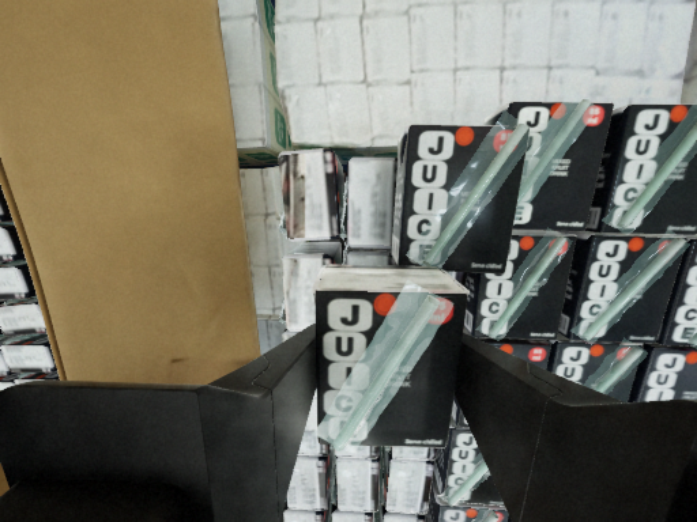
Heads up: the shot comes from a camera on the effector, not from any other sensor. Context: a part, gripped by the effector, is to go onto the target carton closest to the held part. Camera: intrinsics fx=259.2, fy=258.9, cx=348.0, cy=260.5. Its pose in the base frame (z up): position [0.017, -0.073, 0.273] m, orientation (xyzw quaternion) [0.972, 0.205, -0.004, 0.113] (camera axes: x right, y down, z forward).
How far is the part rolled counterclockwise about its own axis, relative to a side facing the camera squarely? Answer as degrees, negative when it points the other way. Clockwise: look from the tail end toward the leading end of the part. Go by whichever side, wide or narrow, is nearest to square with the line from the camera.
-12

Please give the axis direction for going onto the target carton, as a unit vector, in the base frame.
[0.00, 0.00, -1.00]

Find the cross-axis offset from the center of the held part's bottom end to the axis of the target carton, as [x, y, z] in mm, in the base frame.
[-3.1, 1.6, 0.0]

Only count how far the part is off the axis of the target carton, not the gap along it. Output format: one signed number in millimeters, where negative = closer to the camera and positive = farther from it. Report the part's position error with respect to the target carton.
3

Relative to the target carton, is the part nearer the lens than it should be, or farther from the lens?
Farther

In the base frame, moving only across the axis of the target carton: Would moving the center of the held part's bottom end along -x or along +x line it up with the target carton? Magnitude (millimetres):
-x, 3 mm
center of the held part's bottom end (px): (377, 328)
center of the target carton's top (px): (370, 293)
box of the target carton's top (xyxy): [343, 250, 400, 332]
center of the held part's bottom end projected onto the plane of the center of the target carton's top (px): (374, 297)
